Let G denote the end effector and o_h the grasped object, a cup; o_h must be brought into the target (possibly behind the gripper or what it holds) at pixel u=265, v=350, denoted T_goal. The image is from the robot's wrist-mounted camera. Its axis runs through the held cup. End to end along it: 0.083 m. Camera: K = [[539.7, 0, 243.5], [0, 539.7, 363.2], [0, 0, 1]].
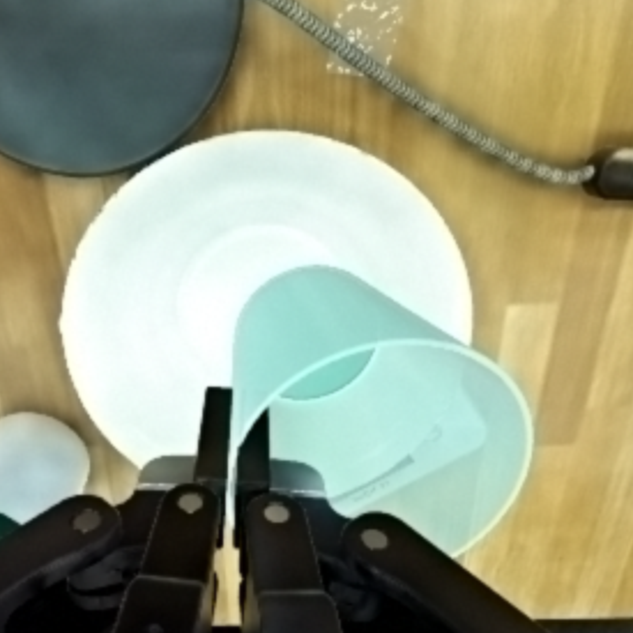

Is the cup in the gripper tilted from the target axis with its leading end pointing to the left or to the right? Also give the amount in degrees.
7.6° left
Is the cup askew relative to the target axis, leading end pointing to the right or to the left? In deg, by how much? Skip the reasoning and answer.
7.6° left
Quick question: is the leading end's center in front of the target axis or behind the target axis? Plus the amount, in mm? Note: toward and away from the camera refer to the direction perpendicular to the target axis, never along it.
6 mm in front
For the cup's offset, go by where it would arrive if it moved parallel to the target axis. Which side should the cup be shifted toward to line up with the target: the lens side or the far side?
the far side
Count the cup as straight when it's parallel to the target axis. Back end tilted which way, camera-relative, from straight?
Away from the camera.
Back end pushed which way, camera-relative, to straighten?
Toward the camera.
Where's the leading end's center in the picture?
(307,336)
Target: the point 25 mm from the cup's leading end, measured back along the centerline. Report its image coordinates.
(324,368)
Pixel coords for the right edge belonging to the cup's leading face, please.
(381,323)
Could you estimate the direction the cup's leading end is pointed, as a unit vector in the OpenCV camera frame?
[-0.12, -0.47, 0.88]
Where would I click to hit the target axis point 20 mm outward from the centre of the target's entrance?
(266,374)
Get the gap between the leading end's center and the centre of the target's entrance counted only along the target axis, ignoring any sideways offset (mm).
5
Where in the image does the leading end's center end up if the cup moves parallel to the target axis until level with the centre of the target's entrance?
(306,332)
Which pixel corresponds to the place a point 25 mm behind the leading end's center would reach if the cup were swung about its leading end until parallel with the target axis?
(314,366)
